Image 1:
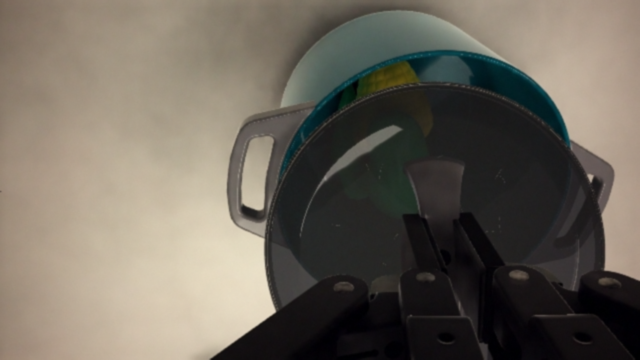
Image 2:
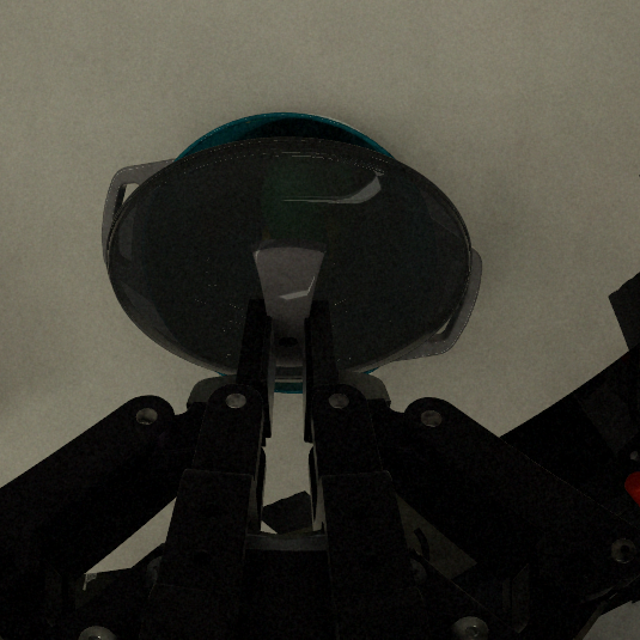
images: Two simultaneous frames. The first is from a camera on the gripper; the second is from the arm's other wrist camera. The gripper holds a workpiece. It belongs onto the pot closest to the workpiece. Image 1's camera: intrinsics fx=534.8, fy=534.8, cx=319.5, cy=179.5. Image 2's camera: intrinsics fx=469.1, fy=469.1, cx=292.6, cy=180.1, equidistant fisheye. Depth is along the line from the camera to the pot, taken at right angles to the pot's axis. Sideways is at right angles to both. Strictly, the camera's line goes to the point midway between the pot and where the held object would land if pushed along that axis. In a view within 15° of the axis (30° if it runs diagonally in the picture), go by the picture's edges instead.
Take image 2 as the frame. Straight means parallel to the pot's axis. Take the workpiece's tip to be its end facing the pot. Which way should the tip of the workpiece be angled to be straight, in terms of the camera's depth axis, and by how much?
Away from the camera, 27°
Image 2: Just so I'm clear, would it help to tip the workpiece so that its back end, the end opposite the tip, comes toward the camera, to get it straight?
Yes
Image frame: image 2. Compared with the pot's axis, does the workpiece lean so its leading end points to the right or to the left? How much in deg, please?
Left, 13°
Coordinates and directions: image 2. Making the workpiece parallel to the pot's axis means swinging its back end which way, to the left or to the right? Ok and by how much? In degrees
Left, 13°
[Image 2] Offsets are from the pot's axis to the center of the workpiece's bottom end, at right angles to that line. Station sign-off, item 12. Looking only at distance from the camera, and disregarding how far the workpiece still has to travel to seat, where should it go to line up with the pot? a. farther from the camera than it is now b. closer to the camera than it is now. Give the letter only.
a
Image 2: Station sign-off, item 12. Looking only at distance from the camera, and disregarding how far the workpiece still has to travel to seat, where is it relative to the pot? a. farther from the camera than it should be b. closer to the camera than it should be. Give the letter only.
b
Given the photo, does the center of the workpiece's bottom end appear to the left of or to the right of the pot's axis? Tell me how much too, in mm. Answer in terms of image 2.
Right, 3.8 mm
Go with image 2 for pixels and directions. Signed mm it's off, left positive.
-3.8 mm
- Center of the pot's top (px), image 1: (425, 197)
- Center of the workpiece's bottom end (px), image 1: (431, 249)
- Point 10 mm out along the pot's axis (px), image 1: (432, 212)
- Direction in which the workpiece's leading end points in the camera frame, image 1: [0.04, 0.00, 1.00]
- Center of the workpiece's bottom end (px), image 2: (288, 288)
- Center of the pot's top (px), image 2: (283, 268)
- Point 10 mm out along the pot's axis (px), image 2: (279, 277)
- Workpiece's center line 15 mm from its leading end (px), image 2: (288, 328)
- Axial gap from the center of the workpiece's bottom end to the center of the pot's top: 27.4 mm
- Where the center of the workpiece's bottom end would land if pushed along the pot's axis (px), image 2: (297, 259)
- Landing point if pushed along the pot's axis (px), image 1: (412, 206)
